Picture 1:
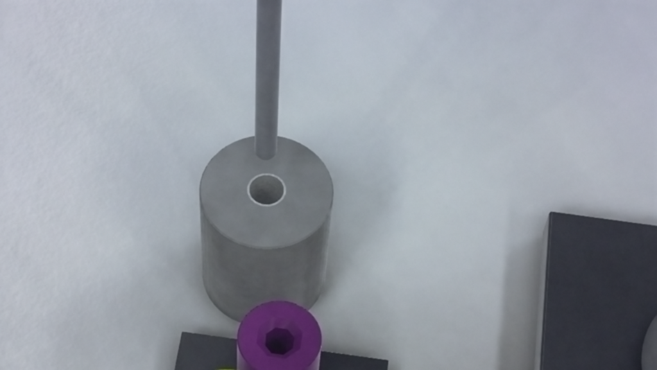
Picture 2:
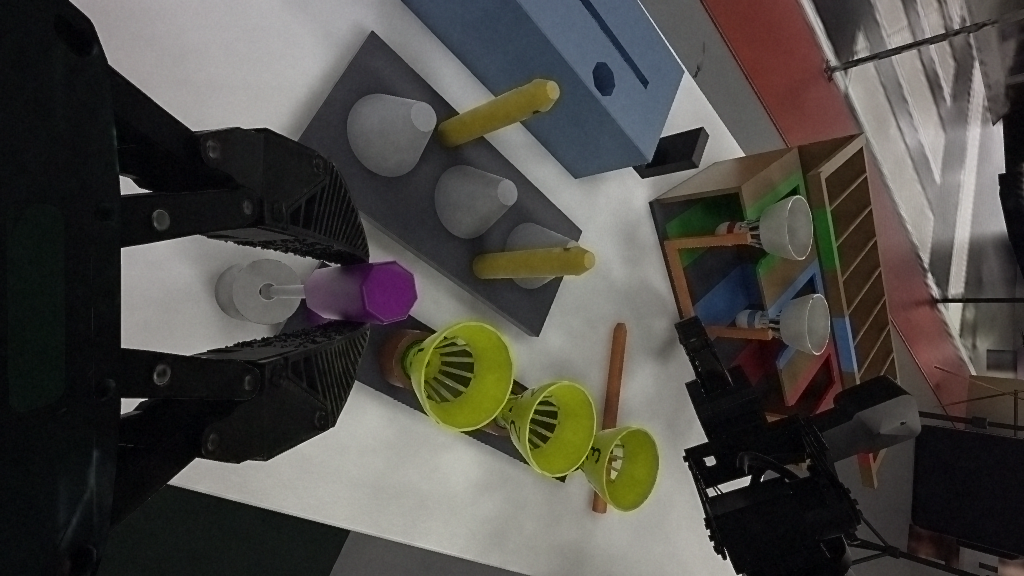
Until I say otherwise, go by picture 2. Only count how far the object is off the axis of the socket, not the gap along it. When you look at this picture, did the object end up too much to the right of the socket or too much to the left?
left
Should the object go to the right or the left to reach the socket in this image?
The right
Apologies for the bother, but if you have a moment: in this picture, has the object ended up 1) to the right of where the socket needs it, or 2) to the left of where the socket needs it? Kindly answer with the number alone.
2
